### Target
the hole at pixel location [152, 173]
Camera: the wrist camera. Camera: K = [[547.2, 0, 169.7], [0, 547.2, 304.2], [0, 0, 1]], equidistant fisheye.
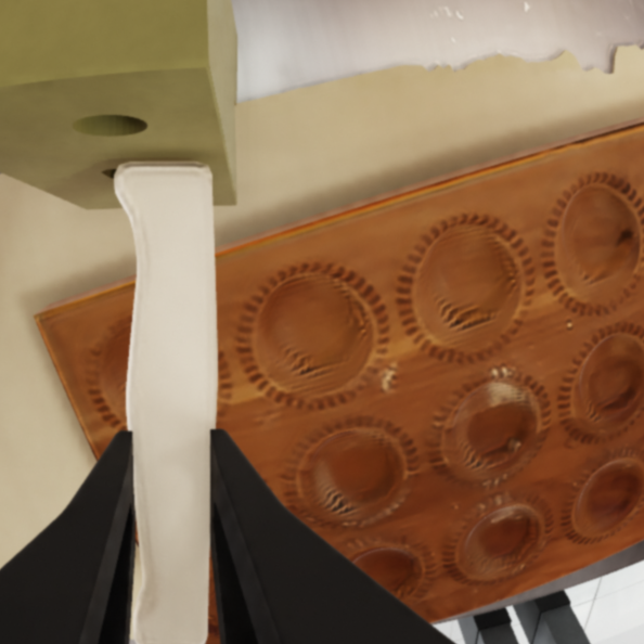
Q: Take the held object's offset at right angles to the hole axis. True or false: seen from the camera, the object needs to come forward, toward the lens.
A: False
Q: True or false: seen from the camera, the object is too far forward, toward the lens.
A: True
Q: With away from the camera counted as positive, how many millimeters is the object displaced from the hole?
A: -16.3 mm
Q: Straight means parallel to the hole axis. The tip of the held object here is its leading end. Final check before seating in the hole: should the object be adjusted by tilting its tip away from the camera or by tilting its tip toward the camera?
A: It should be adjusted by tilting its tip 7° toward the camera.
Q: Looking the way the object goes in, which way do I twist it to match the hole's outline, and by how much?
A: Counterclockwise, 10°
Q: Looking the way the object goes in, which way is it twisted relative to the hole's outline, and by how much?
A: Clockwise, 10°
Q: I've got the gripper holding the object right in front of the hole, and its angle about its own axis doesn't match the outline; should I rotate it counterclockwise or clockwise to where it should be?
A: Rotate it 10° counterclockwise.
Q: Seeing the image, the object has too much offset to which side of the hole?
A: The right
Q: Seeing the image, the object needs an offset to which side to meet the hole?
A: The left
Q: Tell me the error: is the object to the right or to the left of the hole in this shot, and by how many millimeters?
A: To the right, 2.7 millimeters
